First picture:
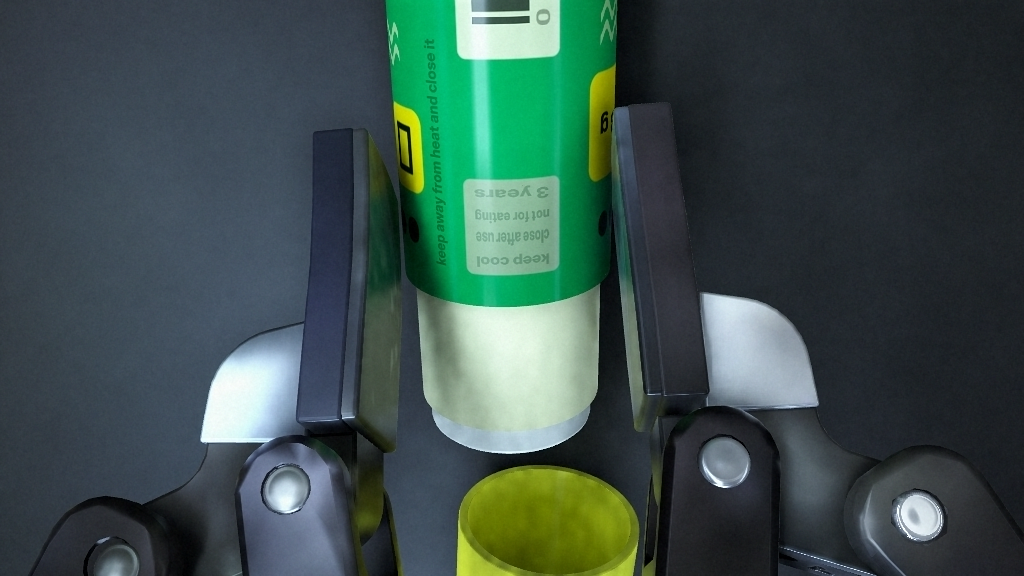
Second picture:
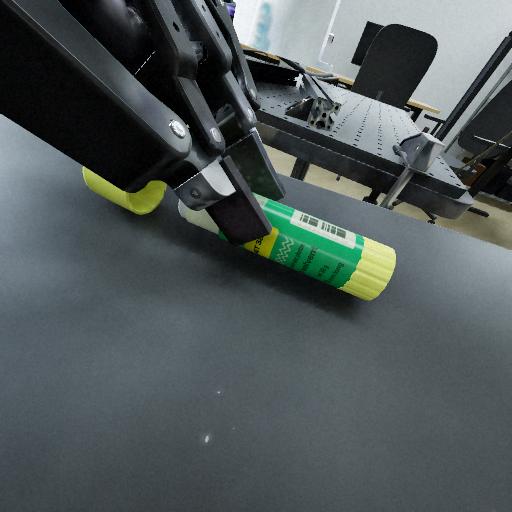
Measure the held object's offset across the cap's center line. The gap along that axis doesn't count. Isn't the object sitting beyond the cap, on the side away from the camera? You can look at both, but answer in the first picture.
No
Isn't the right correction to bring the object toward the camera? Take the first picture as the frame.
No
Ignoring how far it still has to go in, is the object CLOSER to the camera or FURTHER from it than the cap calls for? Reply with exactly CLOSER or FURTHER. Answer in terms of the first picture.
CLOSER
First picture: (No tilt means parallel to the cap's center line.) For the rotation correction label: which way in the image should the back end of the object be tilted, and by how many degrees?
Right, 5°
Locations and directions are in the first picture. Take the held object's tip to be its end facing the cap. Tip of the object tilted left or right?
Right
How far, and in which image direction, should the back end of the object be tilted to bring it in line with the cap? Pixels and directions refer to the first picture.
5° to the right
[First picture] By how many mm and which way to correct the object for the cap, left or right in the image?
7.6 mm right
